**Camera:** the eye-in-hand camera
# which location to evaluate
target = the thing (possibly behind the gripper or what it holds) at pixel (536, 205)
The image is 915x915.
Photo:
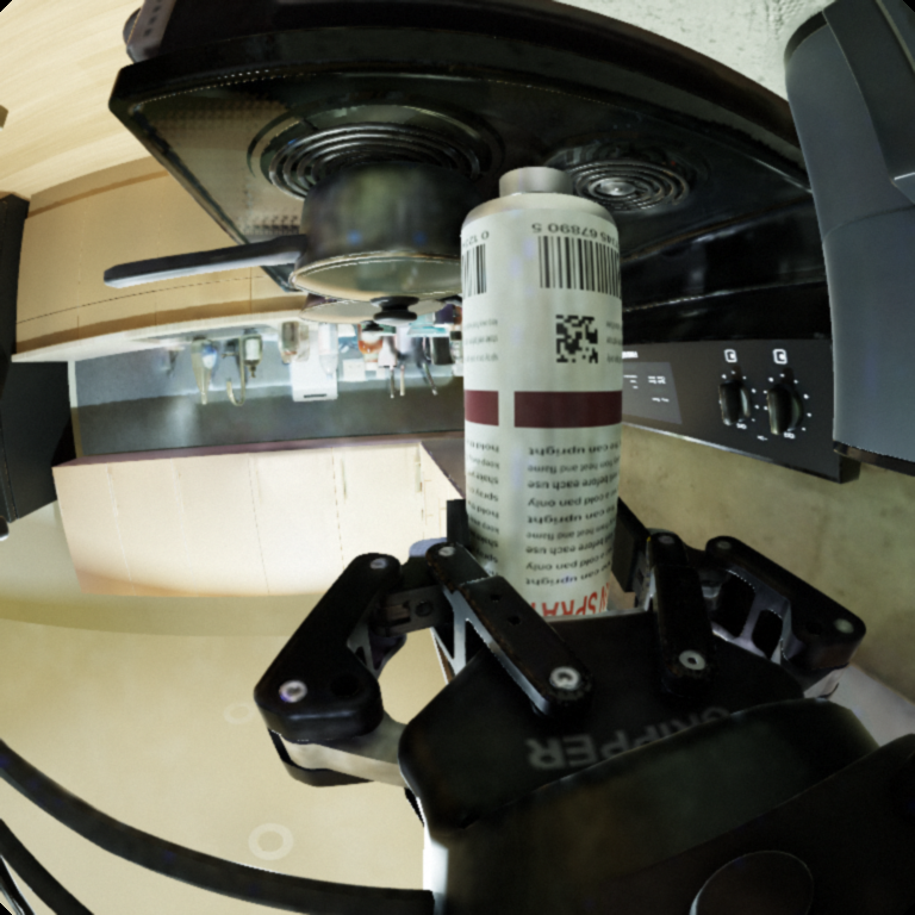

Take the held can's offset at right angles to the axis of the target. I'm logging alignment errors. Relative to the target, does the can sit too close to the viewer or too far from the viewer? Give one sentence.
It sits too close to the viewer.
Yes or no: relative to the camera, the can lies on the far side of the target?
No
